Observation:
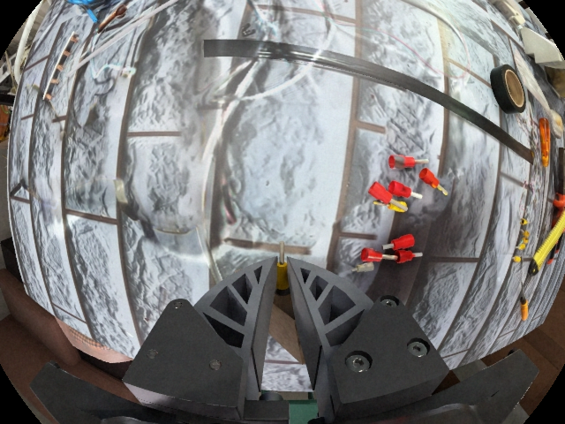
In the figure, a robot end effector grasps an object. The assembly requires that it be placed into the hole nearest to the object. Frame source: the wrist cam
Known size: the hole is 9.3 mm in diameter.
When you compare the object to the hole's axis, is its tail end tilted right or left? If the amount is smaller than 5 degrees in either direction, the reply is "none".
Right

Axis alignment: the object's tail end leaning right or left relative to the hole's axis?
Right

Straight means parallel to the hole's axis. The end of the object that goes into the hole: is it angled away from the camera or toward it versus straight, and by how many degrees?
Away from the camera, 5°

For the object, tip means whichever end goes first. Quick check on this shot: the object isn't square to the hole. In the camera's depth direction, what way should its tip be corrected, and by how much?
Toward the camera, 5°

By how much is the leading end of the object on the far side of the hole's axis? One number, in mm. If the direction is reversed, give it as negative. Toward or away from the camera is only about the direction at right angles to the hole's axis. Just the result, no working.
0

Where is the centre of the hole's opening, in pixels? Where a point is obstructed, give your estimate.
(284, 290)

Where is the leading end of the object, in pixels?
(282, 285)

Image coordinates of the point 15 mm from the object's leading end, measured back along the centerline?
(281, 263)

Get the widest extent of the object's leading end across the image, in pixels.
14

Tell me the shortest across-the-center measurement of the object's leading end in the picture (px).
8

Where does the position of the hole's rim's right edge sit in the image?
(292, 288)

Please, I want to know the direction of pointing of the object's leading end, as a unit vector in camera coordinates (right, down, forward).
[0.02, 0.96, 0.27]

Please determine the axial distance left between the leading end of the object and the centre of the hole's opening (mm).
3

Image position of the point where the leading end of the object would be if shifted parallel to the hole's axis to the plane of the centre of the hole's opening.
(283, 290)

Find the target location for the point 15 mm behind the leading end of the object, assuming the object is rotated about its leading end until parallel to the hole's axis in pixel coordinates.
(277, 262)

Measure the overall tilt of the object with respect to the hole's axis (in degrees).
9

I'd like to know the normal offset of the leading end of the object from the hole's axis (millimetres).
1
